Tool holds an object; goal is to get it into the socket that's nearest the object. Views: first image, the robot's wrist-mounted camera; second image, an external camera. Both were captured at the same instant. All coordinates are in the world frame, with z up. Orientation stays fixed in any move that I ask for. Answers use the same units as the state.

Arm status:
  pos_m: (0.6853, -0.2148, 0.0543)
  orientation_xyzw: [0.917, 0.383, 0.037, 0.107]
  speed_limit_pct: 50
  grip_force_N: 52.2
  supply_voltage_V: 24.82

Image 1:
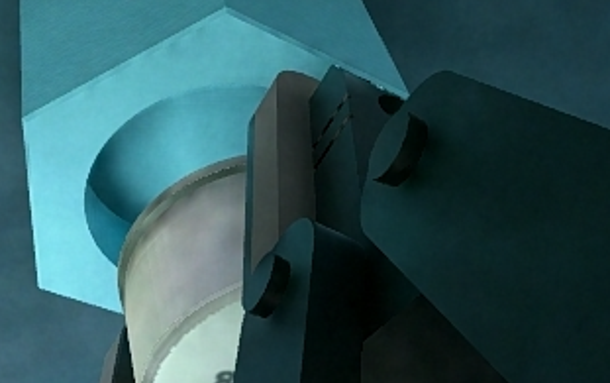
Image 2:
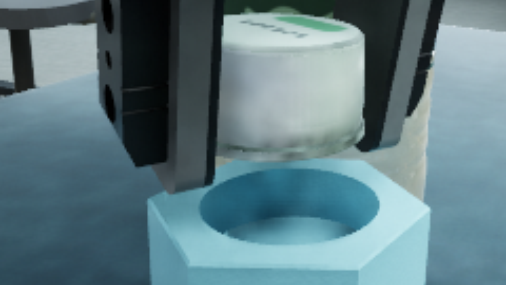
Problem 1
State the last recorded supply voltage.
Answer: 24.82 V
